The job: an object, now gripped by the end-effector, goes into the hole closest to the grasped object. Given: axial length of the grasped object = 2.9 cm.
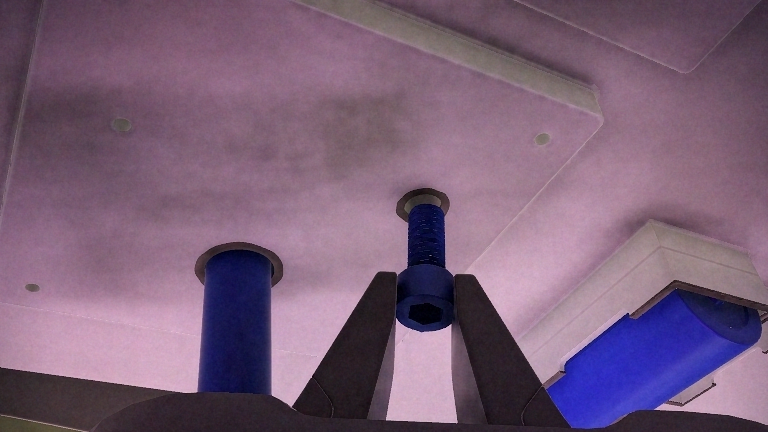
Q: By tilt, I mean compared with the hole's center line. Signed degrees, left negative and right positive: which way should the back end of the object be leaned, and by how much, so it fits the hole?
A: +8°

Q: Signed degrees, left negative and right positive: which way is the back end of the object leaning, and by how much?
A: -8°

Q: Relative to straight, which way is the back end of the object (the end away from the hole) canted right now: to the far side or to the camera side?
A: Camera side

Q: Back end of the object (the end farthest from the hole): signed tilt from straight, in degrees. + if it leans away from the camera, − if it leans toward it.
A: -5°

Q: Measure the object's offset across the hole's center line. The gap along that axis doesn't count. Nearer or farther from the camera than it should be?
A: nearer

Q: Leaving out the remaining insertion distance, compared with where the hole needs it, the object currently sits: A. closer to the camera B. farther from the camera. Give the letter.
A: A
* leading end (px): [426, 214]
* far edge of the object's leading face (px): [428, 227]
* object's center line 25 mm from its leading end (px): [424, 300]
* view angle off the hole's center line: 49°
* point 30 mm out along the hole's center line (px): [442, 314]
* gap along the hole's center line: 4 mm
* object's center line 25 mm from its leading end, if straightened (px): [442, 304]
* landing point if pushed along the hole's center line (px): [424, 201]
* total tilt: 10°
